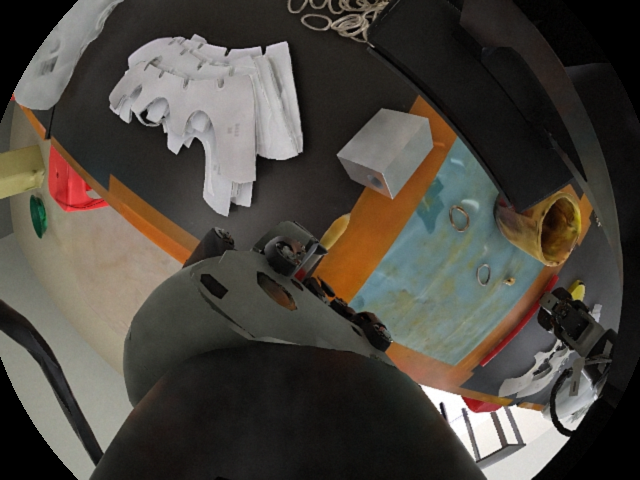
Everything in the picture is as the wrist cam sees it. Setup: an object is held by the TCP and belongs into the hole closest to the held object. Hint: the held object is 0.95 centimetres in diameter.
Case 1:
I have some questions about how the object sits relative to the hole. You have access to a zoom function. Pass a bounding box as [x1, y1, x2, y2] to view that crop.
[310, 140, 420, 250]
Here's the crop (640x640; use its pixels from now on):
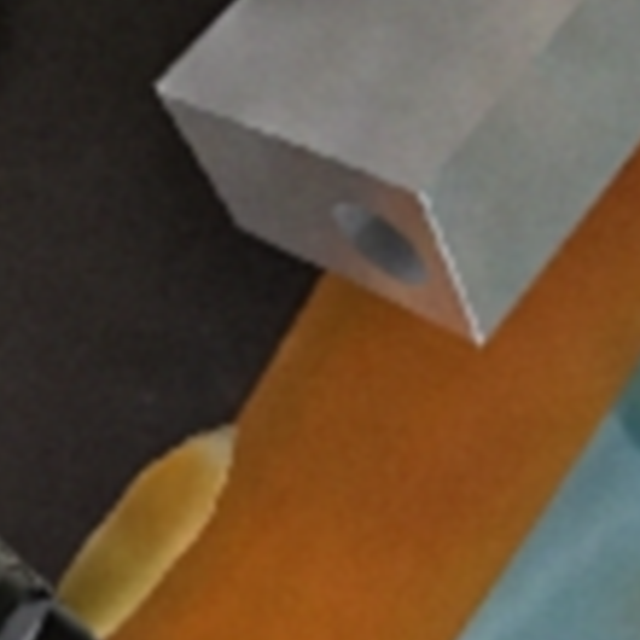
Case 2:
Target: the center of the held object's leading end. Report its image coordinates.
[233, 425]
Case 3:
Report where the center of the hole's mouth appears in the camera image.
[380, 244]
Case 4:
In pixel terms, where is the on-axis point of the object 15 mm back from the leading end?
[154, 522]
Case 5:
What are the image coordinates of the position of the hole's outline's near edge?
[395, 227]
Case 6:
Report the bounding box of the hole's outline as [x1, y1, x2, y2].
[334, 203, 427, 285]
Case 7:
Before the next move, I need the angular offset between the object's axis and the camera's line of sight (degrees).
74
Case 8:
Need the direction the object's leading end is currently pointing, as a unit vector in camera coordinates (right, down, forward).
[0.63, -0.77, 0.10]
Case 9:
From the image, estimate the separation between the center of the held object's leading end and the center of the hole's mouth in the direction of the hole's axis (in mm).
26
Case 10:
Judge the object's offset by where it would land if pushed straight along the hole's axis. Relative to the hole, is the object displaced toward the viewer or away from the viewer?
Away from the viewer
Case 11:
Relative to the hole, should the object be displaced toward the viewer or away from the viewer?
Toward the viewer
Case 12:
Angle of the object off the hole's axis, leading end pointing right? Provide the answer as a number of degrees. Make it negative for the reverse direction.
-1
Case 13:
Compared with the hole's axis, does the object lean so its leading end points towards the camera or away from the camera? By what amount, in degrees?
4° away
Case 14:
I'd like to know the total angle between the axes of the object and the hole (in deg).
4
